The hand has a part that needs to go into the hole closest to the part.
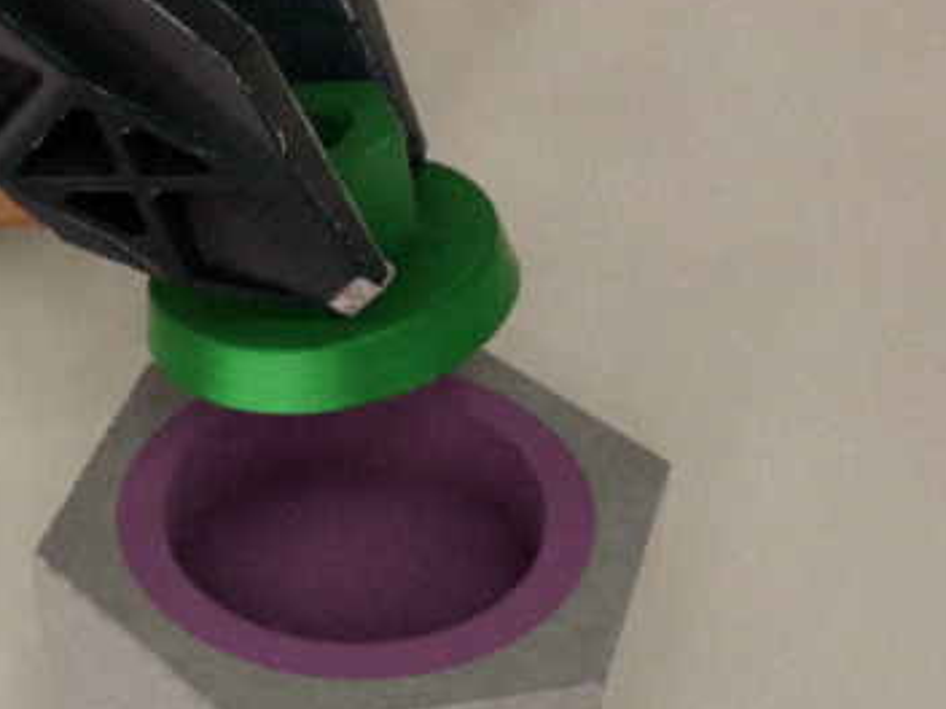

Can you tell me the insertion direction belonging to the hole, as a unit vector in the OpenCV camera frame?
[0.10, 0.75, 0.66]
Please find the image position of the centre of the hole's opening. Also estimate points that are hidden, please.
(351, 506)
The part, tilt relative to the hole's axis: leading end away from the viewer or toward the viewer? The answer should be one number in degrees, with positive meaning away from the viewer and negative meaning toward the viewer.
-1
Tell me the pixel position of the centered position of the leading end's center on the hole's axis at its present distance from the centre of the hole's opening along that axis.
(353, 363)
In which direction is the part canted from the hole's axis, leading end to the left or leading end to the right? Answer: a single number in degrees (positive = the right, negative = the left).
9
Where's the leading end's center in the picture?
(329, 299)
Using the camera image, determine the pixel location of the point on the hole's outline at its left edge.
(162, 505)
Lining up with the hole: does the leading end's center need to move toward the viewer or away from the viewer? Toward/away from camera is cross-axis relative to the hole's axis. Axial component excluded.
toward
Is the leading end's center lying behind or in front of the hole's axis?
behind
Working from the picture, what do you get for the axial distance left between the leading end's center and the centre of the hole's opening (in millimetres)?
20.8 mm
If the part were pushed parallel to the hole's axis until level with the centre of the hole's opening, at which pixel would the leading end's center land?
(329, 441)
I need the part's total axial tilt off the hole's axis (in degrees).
9°
